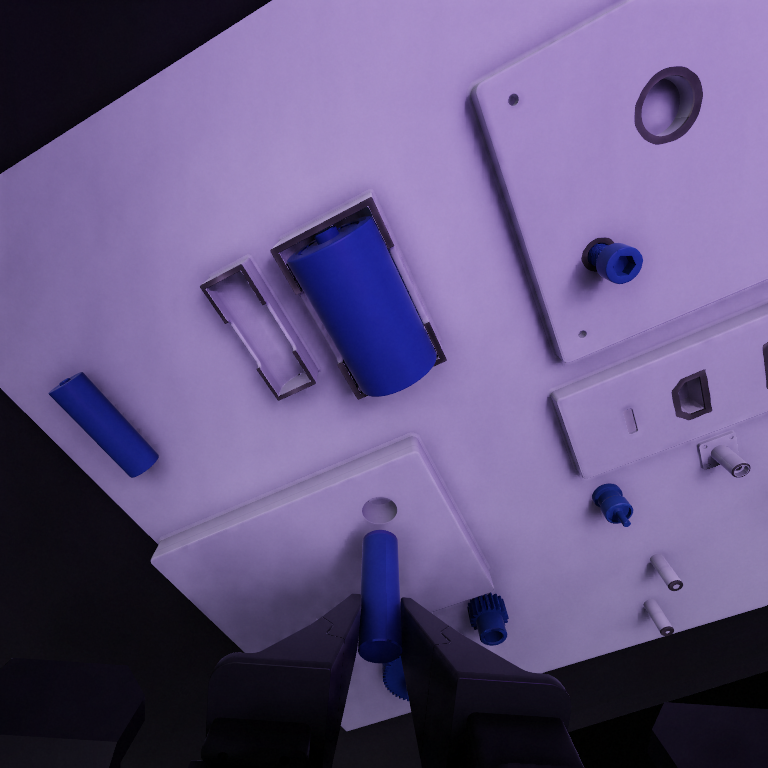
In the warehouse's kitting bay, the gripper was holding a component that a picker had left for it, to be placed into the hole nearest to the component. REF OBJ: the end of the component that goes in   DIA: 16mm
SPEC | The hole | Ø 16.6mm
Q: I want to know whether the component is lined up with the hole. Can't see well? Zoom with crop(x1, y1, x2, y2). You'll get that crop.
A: crop(270, 440, 520, 690)
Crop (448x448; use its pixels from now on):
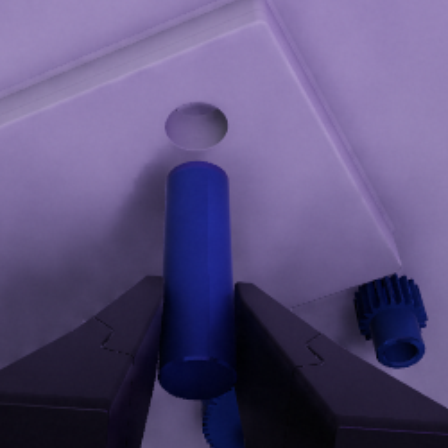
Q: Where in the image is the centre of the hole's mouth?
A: (196, 127)
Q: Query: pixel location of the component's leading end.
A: (197, 181)
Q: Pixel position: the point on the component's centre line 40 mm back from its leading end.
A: (197, 335)
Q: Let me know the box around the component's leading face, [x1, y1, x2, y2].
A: [166, 159, 228, 201]
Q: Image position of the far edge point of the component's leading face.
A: (198, 201)
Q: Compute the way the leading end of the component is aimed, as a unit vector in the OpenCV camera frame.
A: [-0.01, -0.52, 0.86]
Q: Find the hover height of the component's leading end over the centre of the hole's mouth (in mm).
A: 16.1 mm
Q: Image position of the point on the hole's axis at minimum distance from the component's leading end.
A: (198, 172)
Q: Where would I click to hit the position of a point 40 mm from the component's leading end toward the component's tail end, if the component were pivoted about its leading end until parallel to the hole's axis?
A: (202, 327)
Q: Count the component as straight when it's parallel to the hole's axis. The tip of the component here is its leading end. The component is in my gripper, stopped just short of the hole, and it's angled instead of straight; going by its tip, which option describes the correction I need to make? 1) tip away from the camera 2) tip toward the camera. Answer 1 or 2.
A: 1
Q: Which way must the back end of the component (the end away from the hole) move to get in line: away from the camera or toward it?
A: Toward it
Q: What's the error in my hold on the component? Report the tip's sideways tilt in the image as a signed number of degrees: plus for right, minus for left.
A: 2°
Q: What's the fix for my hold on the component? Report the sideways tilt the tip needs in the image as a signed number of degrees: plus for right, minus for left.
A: -2°
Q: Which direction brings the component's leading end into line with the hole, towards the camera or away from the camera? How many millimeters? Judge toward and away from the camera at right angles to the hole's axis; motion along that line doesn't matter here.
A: Towards, 2.8 mm
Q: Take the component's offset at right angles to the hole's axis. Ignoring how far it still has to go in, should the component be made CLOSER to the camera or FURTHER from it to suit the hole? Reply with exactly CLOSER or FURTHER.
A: CLOSER
